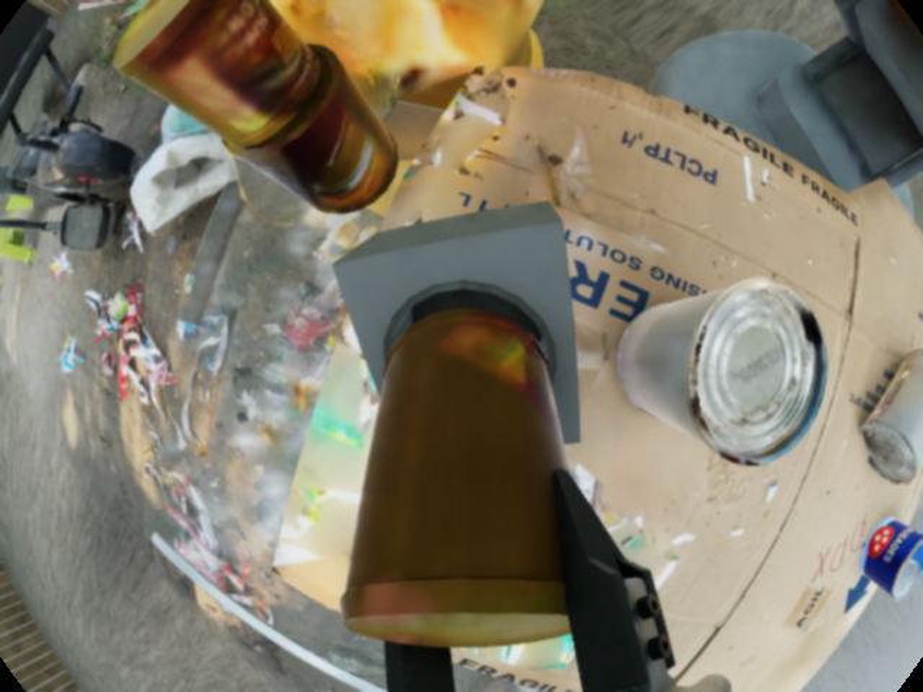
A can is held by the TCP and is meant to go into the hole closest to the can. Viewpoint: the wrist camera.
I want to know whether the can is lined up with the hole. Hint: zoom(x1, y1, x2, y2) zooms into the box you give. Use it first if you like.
zoom(230, 162, 760, 692)
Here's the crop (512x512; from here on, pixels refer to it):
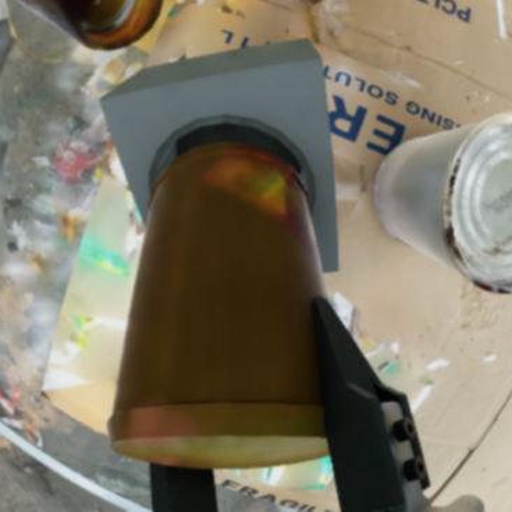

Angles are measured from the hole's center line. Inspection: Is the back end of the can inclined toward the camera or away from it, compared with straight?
The back end is inclined 8° away from the camera.

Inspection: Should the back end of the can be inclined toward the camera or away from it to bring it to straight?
The back end should be inclined 8° toward the camera.

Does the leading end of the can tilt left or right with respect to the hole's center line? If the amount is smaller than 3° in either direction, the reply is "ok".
left

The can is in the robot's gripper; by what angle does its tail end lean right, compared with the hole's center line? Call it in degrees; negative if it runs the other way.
9

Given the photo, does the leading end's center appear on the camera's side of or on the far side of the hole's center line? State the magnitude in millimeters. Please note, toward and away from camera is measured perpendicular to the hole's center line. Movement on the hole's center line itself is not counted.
far side, 0.2 mm

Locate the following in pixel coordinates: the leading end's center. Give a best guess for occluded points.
(229, 206)

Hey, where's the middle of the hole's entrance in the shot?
(230, 196)

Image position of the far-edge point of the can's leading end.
(217, 255)

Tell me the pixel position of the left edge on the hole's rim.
(155, 180)

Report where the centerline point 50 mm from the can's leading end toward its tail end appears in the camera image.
(230, 300)

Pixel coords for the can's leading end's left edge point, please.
(150, 197)

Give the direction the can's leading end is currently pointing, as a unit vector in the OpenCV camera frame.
[0.00, -0.62, 0.78]

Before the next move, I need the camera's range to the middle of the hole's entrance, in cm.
17.4 cm

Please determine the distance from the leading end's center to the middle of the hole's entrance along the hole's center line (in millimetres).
7.9 mm

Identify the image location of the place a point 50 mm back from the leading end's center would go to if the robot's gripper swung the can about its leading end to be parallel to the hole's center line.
(212, 286)

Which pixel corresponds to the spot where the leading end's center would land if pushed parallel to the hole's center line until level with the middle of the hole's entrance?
(231, 196)

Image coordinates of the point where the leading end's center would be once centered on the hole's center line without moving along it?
(228, 205)
